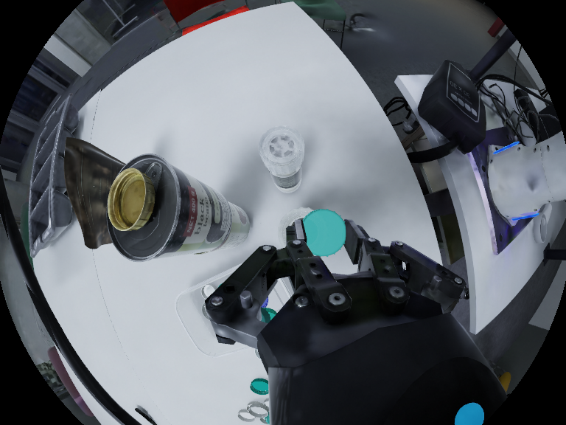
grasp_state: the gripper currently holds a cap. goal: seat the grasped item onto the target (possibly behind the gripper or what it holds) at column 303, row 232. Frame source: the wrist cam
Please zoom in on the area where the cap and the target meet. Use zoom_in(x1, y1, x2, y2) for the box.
zoom_in(240, 160, 400, 320)
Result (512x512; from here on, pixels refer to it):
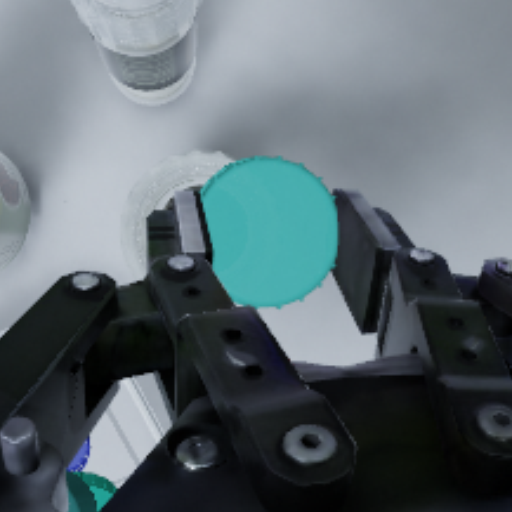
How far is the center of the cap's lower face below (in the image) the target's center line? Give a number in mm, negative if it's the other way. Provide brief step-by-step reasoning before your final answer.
Leading end at [261, 232], target at [201, 231]
Gap along the axis ≈ 10.0 mm
Pushed straight on, it lands at [257, 232]
Its miss has a component of 2.1 px down in the image
Scale that way ≈ 3.51 px/mm
Offset = 2.1 / 3.51 = 0.6 mm
Answer: +0.6
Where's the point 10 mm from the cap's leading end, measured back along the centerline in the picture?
[268, 232]
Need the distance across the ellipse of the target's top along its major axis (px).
166
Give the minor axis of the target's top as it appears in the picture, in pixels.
162
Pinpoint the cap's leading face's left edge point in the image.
[186, 233]
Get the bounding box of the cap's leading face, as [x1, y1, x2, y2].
[188, 157, 333, 307]
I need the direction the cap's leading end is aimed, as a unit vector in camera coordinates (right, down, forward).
[0.02, 0.09, 1.00]
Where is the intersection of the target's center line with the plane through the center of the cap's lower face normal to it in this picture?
[202, 230]
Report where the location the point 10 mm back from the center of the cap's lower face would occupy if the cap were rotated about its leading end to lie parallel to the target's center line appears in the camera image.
[266, 231]
